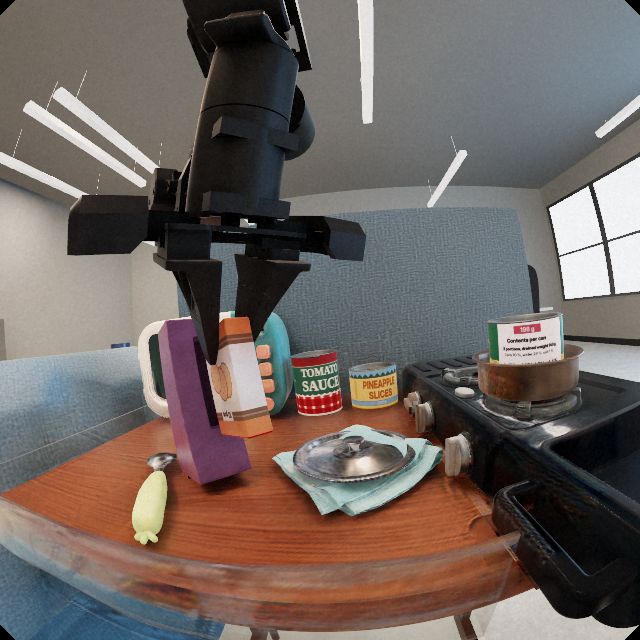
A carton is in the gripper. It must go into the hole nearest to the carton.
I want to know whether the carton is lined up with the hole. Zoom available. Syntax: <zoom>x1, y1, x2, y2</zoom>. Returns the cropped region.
<zoom>100, 280, 310, 490</zoom>
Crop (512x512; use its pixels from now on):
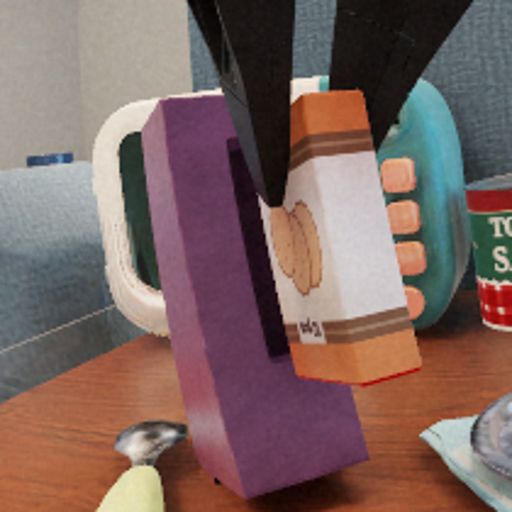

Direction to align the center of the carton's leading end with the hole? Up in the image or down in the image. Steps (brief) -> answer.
Leading end at [296, 254], hole at [272, 246]
Gap along the axis ≈ 19.1 mm
Pushed straight in, it lands at [276, 260]
Its miss has a component of 14.1 px down in the image
Scale that way ≈ 3.14 px/mm
Offset = 14.1 / 3.14 = 4.5 mm
So: Up

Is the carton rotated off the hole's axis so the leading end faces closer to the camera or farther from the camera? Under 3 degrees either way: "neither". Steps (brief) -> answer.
Leading end at [296, 254]
30 mm back along its center line: [332, 243]
If it were straight, that would be at [334, 243]
The difference has a component of 2.0 px closer to the camera
At about 3.47 px/mm, that's 2.0 / 3.47 = 0.6 mm
Its rear end leans asin(0.6 / 30) = 1° that way, so its leading end points farther from the camera
So: neither
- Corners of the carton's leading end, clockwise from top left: [247, 140], [300, 135], [349, 366], [296, 379]
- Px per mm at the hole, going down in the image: 3.1
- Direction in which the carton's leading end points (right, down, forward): [-0.59, 0.29, 0.75]
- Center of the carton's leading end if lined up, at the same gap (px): [292, 240]
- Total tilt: 1 degree
